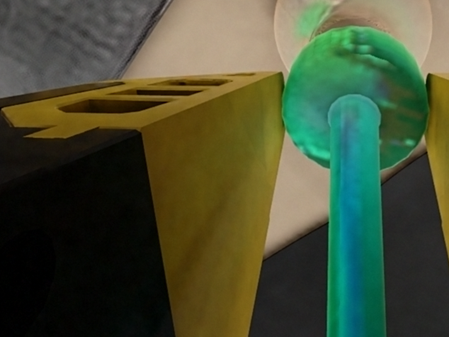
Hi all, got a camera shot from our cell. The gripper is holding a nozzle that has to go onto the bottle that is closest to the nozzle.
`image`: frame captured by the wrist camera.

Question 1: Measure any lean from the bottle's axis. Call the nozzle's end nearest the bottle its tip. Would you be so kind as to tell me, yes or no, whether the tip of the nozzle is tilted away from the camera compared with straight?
No
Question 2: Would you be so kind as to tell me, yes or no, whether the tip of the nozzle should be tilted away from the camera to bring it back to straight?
Yes
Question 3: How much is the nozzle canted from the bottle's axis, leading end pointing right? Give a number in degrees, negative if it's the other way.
1.3
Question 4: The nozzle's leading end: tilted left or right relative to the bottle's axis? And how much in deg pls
Right, 1.3°
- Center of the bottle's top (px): (353, 59)
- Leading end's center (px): (354, 88)
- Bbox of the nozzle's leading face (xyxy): [288, 24, 423, 146]
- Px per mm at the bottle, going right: 3.4
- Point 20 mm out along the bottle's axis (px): (353, 81)
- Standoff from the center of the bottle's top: 25.2 mm
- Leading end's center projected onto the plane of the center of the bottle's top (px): (353, 59)
